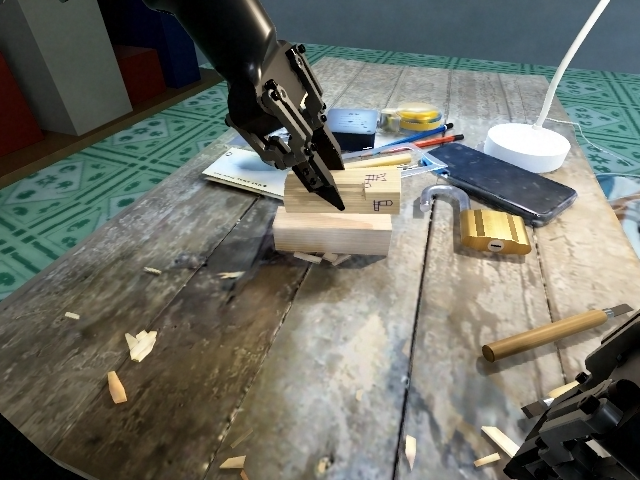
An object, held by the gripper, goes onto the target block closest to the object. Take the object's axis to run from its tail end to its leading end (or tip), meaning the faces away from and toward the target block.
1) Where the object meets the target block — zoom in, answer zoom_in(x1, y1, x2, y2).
zoom_in(210, 30, 490, 310)
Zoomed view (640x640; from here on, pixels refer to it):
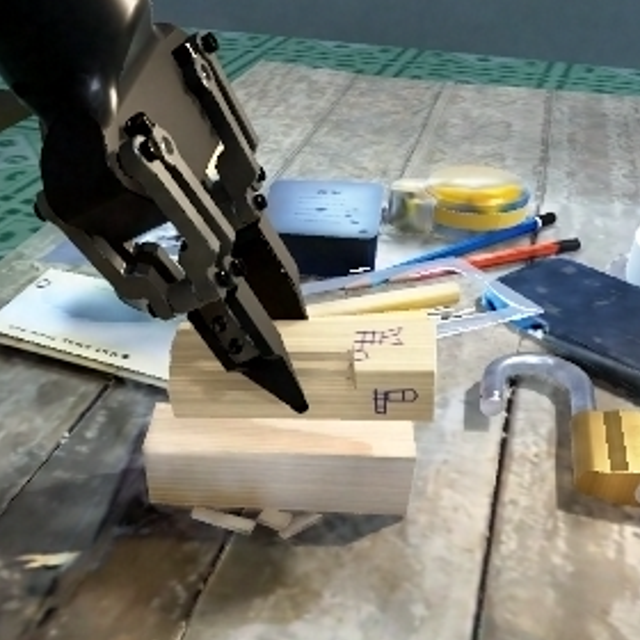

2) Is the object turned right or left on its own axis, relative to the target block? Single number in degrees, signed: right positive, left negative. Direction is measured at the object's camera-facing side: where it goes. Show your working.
Across its leading end, its midline runs from x=183, y=392 to x=434, y=395
Matched to the target block, that would run from x=180, y=402 to x=433, y=384
So it's rolled about 7° left
Final answer: -7

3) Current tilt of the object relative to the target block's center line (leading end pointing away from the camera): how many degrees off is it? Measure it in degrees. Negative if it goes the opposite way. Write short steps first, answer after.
If it were straight, the object would be seen about 56° from end-on
It's seen about 50° from end-on
Its tail end leans 56 - 50 = 6° towards the camera, so its leading end points away from the camera
Final answer: 6

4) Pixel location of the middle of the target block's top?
x=280, y=428

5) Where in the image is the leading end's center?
x=304, y=393

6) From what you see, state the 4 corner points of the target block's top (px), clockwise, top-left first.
x=154, y=401, x=410, y=410, x=417, y=457, x=142, y=447

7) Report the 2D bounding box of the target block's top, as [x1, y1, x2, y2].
[142, 401, 417, 457]

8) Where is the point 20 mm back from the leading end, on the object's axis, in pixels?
x=299, y=353

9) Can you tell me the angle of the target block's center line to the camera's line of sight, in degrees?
54°

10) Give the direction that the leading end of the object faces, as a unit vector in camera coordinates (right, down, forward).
[0.14, 0.69, 0.71]

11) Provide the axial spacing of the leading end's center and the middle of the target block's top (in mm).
17.8 mm

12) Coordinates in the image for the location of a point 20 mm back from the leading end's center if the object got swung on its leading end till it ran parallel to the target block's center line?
x=306, y=349

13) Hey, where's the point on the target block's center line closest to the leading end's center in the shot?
x=281, y=391

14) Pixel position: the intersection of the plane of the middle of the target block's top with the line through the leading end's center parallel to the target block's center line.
x=302, y=430

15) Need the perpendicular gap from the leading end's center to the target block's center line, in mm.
9.3 mm
